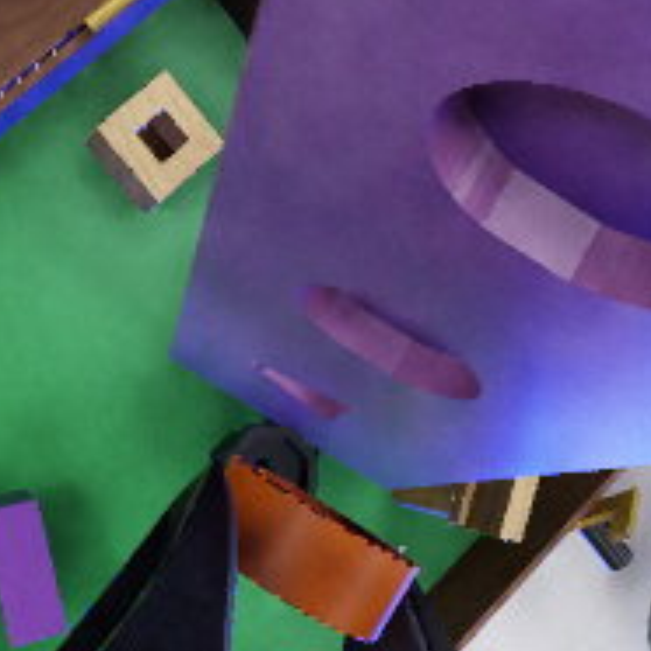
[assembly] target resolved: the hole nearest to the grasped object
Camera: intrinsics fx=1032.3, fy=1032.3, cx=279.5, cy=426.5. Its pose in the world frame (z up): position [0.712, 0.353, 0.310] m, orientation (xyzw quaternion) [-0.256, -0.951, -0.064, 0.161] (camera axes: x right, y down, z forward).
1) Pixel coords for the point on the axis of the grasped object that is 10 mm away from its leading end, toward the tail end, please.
(292, 565)

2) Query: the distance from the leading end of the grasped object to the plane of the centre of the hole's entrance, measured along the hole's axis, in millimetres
30.4 mm

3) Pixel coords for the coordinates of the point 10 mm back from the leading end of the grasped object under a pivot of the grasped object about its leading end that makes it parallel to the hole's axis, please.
(293, 566)

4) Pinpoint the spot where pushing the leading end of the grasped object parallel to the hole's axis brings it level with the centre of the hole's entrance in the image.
(423, 343)

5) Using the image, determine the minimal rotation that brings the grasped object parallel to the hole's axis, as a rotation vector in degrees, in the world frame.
[4, -8, -2]

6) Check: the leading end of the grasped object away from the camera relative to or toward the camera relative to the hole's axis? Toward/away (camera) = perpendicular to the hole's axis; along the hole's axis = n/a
Toward

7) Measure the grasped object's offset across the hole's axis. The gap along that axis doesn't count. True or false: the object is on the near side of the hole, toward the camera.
True

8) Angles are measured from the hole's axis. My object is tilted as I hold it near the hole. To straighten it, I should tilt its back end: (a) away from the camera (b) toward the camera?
b

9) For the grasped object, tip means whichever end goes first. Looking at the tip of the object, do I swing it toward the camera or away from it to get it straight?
Away

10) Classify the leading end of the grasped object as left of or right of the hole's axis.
Right

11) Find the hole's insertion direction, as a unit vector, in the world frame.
[-0.89, -0.46, 0.00]
